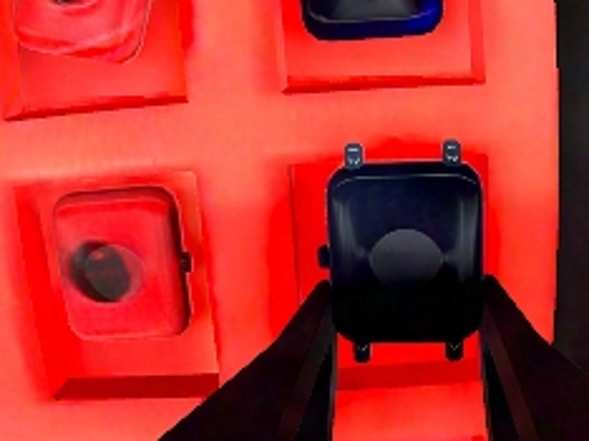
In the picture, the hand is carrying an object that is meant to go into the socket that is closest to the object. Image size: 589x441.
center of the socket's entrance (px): (393, 278)
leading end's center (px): (406, 249)
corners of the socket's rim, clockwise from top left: (285, 162), (489, 151), (488, 381), (303, 393)
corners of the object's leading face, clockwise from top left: (325, 161), (480, 156), (481, 332), (335, 335)
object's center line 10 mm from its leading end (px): (405, 261)
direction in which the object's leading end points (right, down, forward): [0.10, -0.22, 0.97]
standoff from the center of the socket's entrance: 11.7 mm
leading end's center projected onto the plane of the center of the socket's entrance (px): (401, 235)
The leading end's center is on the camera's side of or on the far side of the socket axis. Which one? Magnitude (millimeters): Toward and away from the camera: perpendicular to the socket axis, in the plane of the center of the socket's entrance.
camera's side, 10.2 mm
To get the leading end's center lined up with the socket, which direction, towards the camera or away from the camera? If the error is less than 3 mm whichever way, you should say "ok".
away
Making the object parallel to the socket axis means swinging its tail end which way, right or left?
right
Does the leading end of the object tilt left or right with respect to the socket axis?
right
